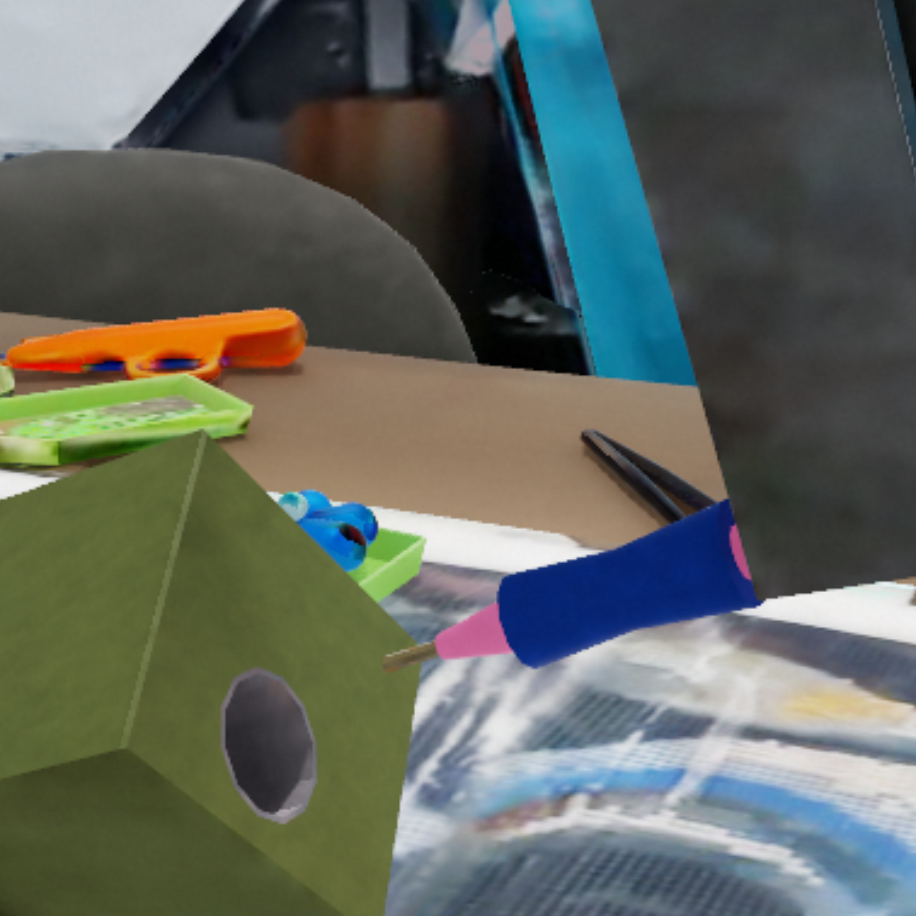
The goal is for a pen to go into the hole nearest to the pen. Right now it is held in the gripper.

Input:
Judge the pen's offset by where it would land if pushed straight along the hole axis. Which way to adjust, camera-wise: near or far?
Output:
Near.
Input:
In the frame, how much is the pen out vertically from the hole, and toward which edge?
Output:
5.9 mm, toward the top edge
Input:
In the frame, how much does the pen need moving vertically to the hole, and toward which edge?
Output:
5.9 mm, toward the bottom edge
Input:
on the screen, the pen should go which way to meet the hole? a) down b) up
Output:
a
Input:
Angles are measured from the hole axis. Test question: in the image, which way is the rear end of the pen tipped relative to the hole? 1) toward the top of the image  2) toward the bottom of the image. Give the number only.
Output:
1
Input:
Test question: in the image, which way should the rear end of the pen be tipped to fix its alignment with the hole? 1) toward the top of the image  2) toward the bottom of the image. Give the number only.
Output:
2
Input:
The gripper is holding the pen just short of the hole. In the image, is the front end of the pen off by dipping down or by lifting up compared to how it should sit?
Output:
down
